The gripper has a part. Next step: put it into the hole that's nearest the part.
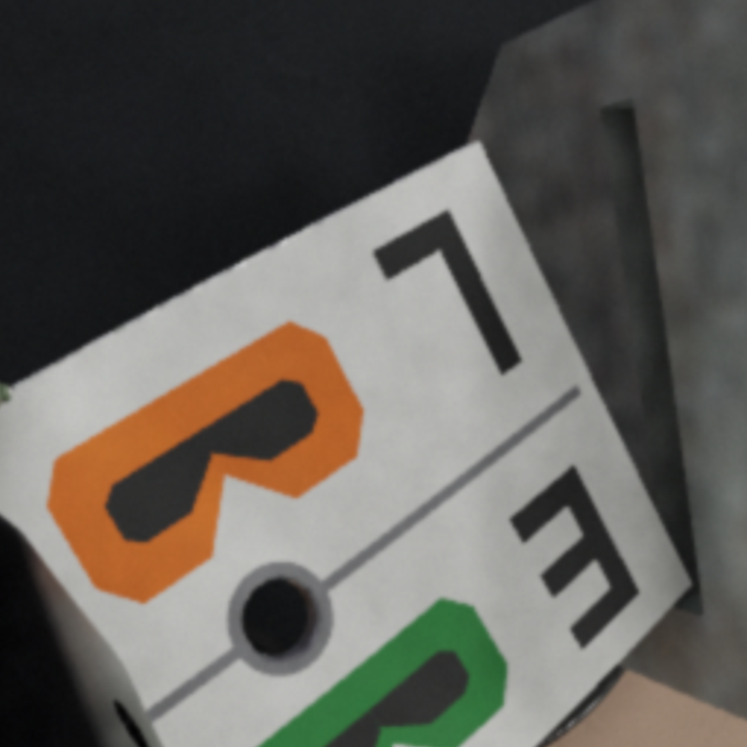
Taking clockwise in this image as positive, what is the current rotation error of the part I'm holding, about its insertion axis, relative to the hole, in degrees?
-3°

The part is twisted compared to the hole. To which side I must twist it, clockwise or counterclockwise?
Clockwise

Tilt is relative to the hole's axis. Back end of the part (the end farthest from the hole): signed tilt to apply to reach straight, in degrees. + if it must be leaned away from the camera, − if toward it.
8°

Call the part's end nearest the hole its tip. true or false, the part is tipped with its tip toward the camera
false

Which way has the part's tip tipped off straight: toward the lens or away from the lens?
Away from the lens, by 8°.

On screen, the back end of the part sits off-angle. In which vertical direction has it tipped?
Down
